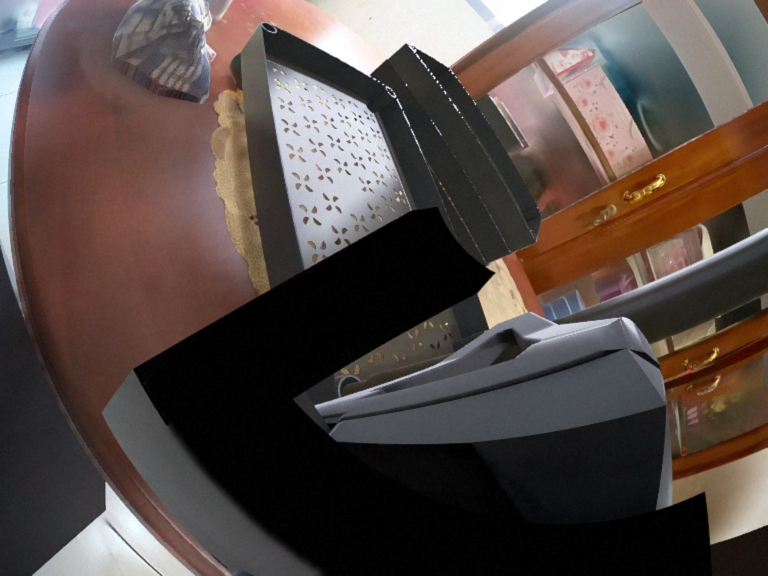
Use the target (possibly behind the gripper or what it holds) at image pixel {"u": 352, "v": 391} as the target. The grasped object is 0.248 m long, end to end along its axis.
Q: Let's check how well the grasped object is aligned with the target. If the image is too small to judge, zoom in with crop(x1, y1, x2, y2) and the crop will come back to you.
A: crop(310, 330, 410, 430)
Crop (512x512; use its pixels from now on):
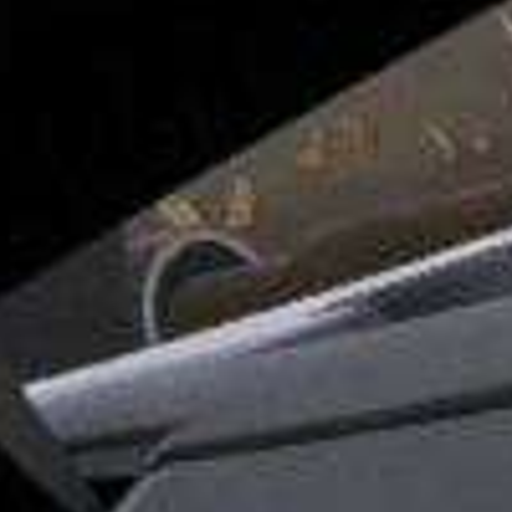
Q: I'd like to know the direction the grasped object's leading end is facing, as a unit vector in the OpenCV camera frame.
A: [-0.72, 0.35, 0.60]
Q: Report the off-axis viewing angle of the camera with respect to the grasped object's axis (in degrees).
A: 42 degrees
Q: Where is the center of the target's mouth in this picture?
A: (215, 317)
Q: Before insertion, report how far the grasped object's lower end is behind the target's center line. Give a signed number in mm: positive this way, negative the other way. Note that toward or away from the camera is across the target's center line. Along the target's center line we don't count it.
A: -2.2
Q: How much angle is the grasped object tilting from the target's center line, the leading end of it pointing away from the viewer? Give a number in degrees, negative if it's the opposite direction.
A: 0
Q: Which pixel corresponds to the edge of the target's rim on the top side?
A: (199, 244)
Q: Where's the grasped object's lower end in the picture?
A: (213, 347)
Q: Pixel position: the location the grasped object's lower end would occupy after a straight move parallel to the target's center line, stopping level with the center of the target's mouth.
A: (204, 349)
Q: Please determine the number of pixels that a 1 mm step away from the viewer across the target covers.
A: 8.0
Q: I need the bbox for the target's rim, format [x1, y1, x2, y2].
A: [156, 244, 270, 390]
